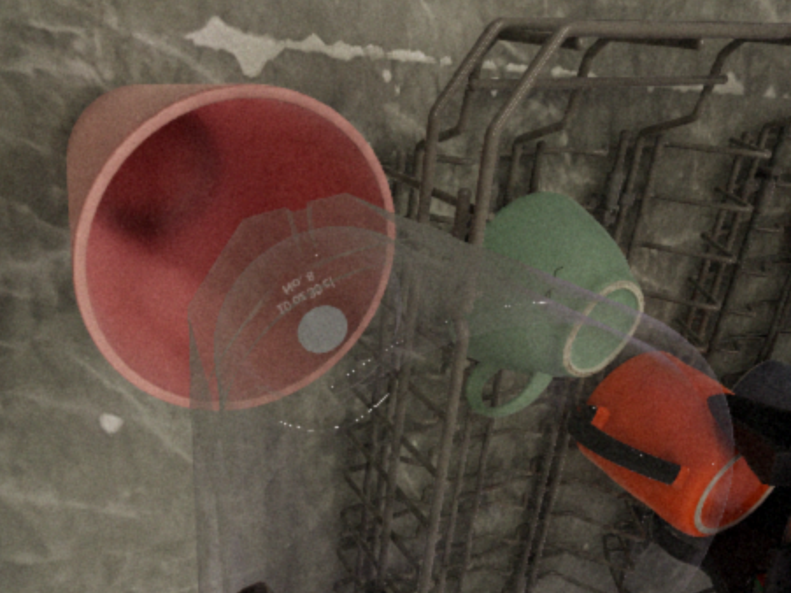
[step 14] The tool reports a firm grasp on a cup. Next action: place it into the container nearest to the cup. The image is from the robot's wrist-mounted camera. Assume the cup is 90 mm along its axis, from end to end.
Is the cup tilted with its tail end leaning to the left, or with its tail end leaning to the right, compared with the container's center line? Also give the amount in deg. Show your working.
Leading end at (315, 319)
50 mm back along its center line: (387, 422)
If it were straight, that would be at (420, 417)
The difference has a component of 32.8 px to the left
At about 4.55 px/mm, that's 32.8 / 4.55 = 7.2 mm
Its tail end leans asin(7.2 / 50) = 8° that way, so its leading end points to the right
Answer: left, 8°

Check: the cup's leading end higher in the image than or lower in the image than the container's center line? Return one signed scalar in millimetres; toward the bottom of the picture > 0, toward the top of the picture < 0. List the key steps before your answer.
Leading end at (315, 319), container at (249, 264)
Gap along the axis ≈ 15.3 mm
Pushed straight in, it lands at (292, 297)
Its miss has a component of 40.3 px toward the bottom of the picture
Scale that way ≈ 3.5 px/mm
Offset = 40.3 / 3.5 = 11.5 mm
Answer: 11.5
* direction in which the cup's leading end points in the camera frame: [-0.26, -0.43, 0.86]
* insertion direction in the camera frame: [-0.40, -0.42, 0.82]
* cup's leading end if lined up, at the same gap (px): (270, 284)
